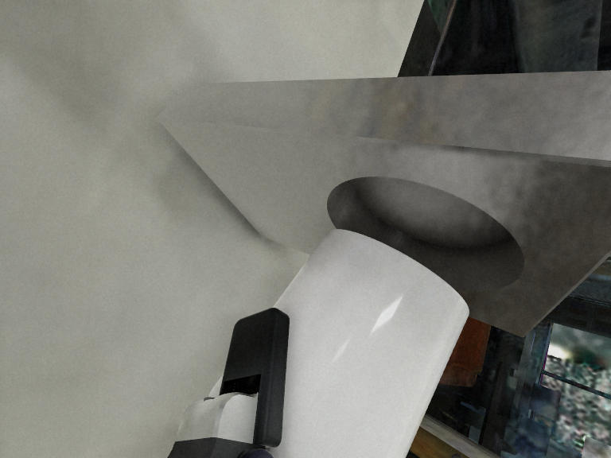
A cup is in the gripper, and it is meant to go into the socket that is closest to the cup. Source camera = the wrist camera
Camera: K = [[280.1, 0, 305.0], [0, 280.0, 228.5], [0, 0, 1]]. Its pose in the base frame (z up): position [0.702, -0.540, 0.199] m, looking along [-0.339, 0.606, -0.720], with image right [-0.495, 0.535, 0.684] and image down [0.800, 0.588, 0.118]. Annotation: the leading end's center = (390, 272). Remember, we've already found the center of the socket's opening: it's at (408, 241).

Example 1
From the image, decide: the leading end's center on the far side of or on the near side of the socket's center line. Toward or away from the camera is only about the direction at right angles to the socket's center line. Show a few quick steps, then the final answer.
Leading end at (390, 272), socket at (408, 241)
Gap along the axis ≈ 6.6 mm
Pushed straight in, it lands at (396, 259)
Its miss has a component of 20.9 px to the far side
Scale that way ≈ 1.02 px/mm
Offset = 20.9 / 1.02 = 20.5 mm
Answer: Far side
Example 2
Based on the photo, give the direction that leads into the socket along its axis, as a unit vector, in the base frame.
[-1.00, 0.00, 0.00]
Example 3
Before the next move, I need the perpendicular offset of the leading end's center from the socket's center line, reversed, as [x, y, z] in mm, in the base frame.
[0.0, -17.1, 11.4]
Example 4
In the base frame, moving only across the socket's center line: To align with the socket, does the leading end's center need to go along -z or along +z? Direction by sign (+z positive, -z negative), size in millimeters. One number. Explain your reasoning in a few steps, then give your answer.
Move right ≈ 1.5 mm, along [0.00, 0.49, 0.87]
Move to the far side ≈ -20.6 mm, along [0.00, 0.87, -0.49]
z: 1.5 × 0.87 + -20.6 × -0.49 = 11.4 mm
Answer: 11.4
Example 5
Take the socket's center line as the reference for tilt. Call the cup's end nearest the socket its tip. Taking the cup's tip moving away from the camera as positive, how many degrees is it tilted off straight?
-7°
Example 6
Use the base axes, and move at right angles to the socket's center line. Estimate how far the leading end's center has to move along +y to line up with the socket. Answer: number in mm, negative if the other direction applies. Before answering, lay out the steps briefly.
Move right ≈ 1.5 mm, along [0.00, 0.49, 0.87]
Move to the far side ≈ -20.6 mm, along [0.00, 0.87, -0.49]
y: 1.5 × 0.49 + -20.6 × 0.87 = -17.2 mm
Answer: -17.2
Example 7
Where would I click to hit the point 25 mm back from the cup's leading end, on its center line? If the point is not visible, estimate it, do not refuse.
(361, 321)
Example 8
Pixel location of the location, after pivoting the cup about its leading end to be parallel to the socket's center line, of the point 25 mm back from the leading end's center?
(366, 324)
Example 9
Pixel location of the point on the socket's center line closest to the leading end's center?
(402, 256)
